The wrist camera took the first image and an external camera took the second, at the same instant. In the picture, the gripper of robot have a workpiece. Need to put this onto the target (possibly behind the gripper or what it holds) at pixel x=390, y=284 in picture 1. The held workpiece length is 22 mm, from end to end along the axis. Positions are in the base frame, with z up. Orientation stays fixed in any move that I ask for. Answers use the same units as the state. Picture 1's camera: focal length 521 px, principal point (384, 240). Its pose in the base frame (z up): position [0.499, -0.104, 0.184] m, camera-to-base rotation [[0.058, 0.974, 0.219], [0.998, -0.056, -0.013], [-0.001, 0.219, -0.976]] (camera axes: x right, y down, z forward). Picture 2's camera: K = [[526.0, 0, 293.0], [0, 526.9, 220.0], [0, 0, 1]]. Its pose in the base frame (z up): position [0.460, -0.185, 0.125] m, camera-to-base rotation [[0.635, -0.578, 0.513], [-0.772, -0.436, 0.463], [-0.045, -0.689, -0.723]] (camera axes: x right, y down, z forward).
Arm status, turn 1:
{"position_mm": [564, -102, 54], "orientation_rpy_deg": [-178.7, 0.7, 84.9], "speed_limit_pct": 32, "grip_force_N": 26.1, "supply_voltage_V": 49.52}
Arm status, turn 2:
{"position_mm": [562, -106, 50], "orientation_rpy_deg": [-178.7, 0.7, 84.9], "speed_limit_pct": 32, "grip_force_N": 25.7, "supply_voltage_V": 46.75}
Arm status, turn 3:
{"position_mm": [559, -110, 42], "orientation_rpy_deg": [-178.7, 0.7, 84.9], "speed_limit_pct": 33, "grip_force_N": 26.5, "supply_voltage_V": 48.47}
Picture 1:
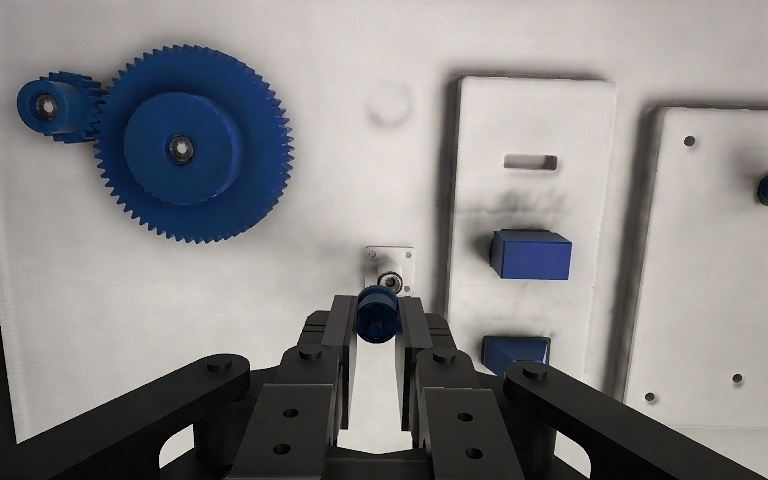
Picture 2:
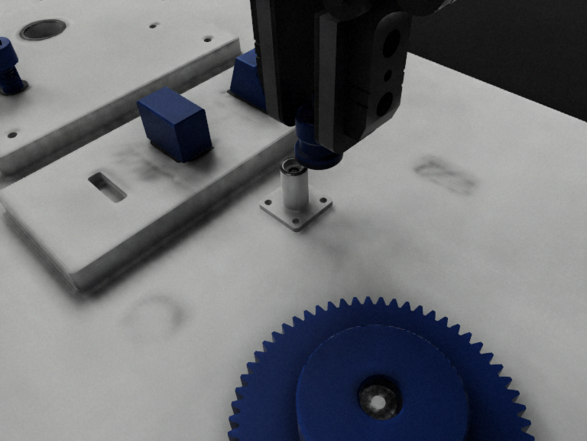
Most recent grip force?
26.5 N
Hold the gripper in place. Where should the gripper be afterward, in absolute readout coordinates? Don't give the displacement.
[559, -110, 42]
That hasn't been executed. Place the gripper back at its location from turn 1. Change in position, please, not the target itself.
[5, 8, 12]
